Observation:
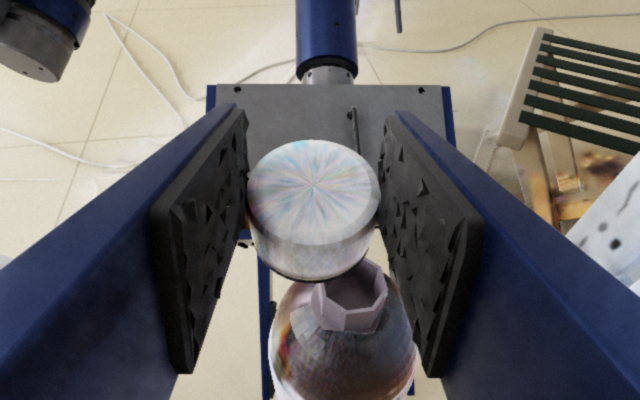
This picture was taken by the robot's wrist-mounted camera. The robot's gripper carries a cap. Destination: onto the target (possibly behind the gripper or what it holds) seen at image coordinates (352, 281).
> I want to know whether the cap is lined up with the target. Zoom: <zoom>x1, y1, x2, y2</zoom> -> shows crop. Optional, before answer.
<zoom>160, 80, 480, 400</zoom>
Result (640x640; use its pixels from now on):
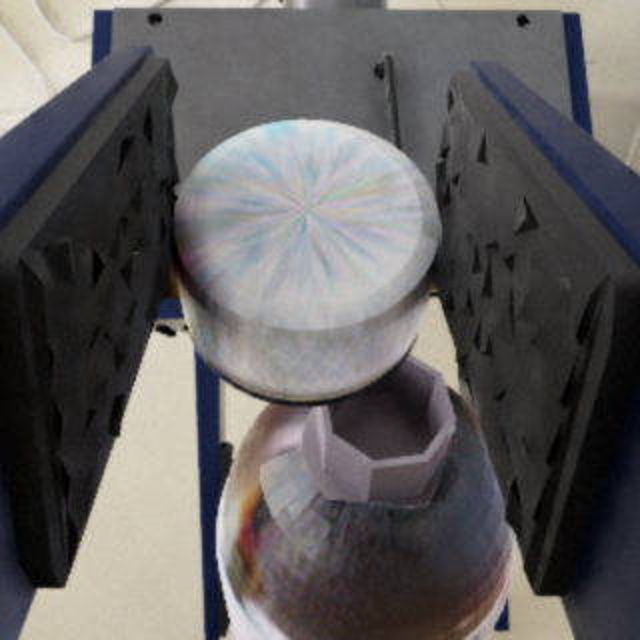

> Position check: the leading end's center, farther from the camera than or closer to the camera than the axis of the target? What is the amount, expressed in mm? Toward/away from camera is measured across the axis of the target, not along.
Closer, 12.5 mm

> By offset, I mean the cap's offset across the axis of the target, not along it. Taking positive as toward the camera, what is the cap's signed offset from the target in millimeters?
+12.5 mm

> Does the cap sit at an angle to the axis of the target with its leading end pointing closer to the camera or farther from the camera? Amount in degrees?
Farther, 6°

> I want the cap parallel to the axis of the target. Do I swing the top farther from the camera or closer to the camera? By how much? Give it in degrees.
Farther, 6°

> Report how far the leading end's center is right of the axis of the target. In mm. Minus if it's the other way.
-14.5
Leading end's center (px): x=304, y=294
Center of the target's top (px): x=385, y=403
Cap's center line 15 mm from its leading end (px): x=305, y=227
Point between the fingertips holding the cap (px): x=307, y=166
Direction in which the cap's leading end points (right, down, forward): [-0.03, 0.59, 0.81]

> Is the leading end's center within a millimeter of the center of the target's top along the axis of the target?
No
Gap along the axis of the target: 46.3 mm
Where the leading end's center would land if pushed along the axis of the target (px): x=300, y=454
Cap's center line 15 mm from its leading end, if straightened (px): x=305, y=216
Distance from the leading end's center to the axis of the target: 19.2 mm
